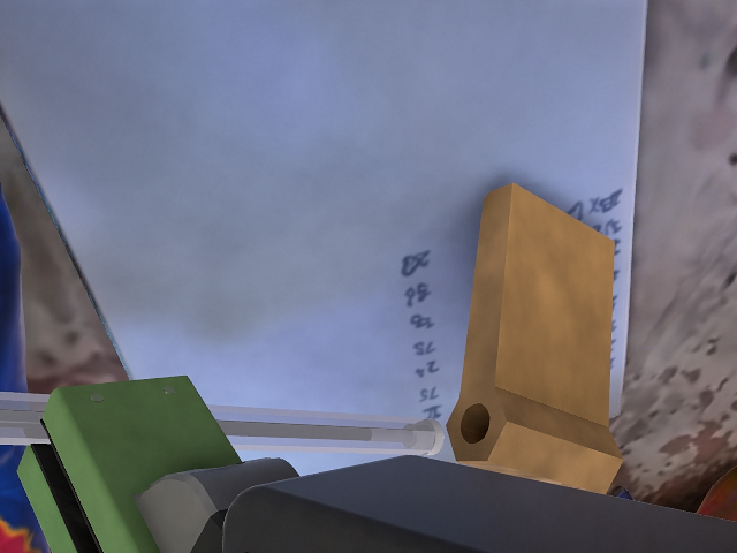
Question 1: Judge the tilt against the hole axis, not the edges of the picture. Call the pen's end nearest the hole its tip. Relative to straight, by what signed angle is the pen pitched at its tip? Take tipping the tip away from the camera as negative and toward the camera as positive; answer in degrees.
-2.2°
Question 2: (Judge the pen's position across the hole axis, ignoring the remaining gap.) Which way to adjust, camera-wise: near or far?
Far.
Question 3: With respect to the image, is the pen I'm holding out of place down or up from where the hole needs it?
down
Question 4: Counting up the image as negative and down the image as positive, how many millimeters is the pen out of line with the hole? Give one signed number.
+5.5 mm
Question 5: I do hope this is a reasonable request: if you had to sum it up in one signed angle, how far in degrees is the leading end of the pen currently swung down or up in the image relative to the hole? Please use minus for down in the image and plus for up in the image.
+10.0°
